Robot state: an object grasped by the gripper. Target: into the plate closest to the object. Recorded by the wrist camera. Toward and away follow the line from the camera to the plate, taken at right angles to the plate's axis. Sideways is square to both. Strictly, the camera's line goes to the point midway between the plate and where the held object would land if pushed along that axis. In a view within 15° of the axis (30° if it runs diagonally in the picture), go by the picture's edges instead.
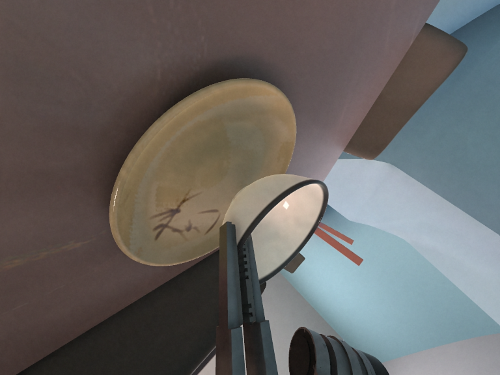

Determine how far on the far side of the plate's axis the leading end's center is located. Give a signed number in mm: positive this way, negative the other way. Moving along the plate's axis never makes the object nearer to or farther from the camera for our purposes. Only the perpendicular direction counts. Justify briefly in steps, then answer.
Leading end at (247, 202), plate at (233, 191)
Gap along the axis ≈ 11.4 mm
Pushed straight in, it lands at (240, 196)
Its miss has a component of 8.5 px away from the camera
Scale that way ≈ 0.46 px/mm
Offset = 8.5 / 0.46 = 18.5 mm
So: 18.5
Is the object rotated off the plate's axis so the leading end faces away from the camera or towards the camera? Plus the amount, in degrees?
away, 12°
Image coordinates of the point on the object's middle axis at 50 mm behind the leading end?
(279, 232)
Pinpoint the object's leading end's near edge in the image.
(236, 192)
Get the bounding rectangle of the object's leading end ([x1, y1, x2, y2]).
[228, 183, 264, 220]
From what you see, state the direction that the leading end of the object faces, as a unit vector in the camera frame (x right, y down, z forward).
[-0.60, -0.48, 0.64]
